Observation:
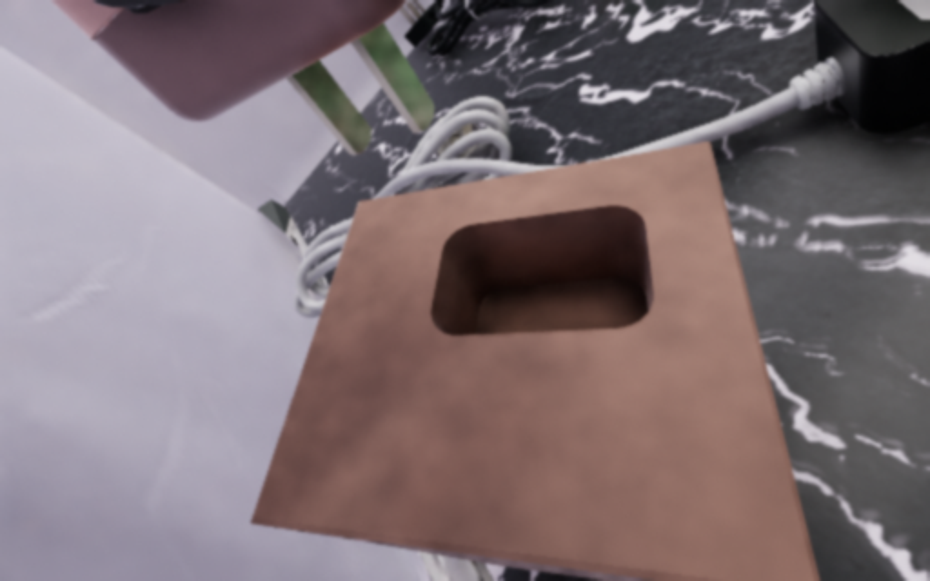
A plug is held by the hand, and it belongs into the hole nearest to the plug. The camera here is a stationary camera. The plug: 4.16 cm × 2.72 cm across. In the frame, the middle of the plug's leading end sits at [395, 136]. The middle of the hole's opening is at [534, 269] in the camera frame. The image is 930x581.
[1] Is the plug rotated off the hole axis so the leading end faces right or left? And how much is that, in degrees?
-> 7° right

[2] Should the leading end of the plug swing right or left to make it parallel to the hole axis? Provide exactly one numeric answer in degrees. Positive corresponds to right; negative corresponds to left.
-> -7

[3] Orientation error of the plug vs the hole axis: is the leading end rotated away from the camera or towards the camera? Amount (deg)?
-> 9° towards

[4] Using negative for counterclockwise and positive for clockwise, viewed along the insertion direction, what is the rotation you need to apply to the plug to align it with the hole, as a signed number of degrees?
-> -7°

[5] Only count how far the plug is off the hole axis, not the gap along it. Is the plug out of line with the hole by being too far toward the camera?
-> No

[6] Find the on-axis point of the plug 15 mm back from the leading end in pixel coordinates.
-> [326, 42]

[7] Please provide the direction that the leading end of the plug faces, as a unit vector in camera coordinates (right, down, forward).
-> [0.49, 0.58, 0.66]

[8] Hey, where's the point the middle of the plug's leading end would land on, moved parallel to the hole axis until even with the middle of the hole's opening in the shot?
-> [469, 266]
